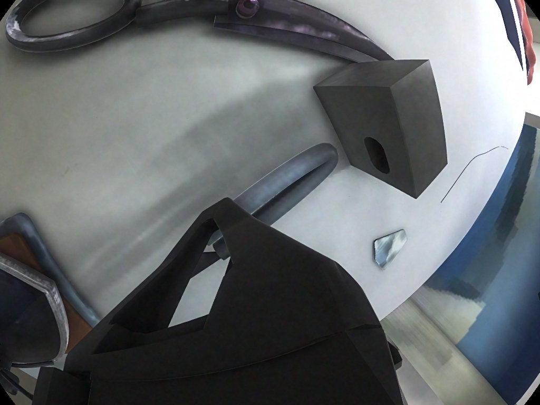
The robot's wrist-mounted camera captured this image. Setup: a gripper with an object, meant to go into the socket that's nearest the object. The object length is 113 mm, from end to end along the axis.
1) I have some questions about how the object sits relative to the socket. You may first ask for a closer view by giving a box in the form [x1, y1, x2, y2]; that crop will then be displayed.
[200, 30, 460, 290]
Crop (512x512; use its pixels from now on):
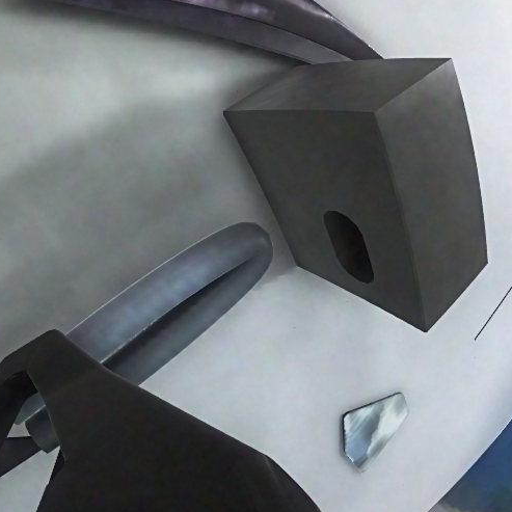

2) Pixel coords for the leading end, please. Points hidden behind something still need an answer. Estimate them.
[266, 235]

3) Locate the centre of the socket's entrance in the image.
[349, 247]

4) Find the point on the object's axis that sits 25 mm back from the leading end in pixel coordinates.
[185, 297]

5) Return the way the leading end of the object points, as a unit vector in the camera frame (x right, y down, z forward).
[0.79, -0.61, 0.07]

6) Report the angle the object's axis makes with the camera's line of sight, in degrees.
65

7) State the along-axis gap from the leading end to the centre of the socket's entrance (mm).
22

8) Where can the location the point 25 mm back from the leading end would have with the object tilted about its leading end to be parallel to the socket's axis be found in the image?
[185, 299]

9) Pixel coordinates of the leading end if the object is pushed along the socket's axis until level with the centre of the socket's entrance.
[327, 187]

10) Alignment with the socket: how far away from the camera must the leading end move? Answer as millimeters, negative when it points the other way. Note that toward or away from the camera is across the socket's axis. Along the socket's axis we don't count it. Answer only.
11

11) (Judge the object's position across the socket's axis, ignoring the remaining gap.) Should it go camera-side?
No.

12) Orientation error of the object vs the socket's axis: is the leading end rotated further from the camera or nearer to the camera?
Further

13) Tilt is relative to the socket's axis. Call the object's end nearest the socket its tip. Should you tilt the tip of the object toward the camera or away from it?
toward
